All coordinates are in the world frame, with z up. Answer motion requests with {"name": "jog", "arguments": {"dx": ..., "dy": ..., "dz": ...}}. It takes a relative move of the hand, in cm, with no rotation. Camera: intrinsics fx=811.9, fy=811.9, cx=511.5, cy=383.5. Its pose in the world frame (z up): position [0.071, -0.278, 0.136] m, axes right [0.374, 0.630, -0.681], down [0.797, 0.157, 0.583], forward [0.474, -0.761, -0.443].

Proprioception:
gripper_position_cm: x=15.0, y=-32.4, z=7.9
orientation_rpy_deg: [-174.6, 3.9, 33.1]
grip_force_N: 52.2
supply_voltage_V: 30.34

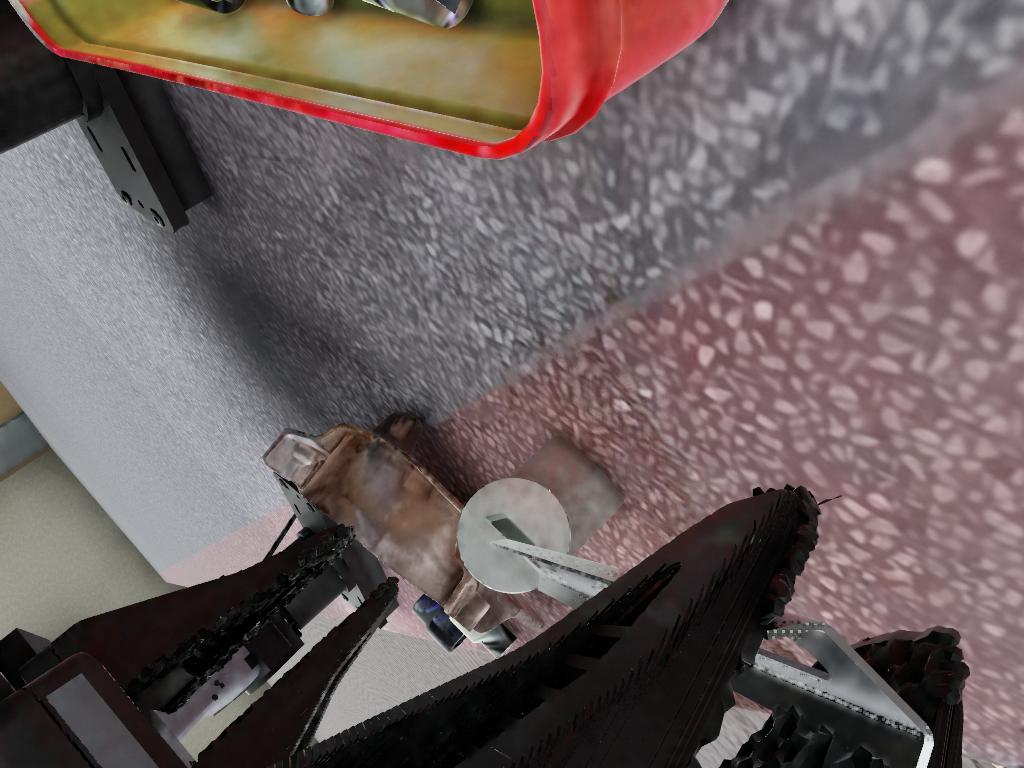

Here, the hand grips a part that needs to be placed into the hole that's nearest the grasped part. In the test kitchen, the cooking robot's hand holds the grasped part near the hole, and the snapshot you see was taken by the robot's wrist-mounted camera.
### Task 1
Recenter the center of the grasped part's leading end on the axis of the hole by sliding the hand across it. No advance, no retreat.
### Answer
{"name": "jog", "arguments": {"dx": -0.7, "dy": -0.5, "dz": -0.4}}
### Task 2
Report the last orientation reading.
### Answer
[-174.6, 3.9, 33.1]
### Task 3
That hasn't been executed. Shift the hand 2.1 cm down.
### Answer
{"name": "jog", "arguments": {"dx": 0.0, "dy": 0.0, "dz": -2.1}}
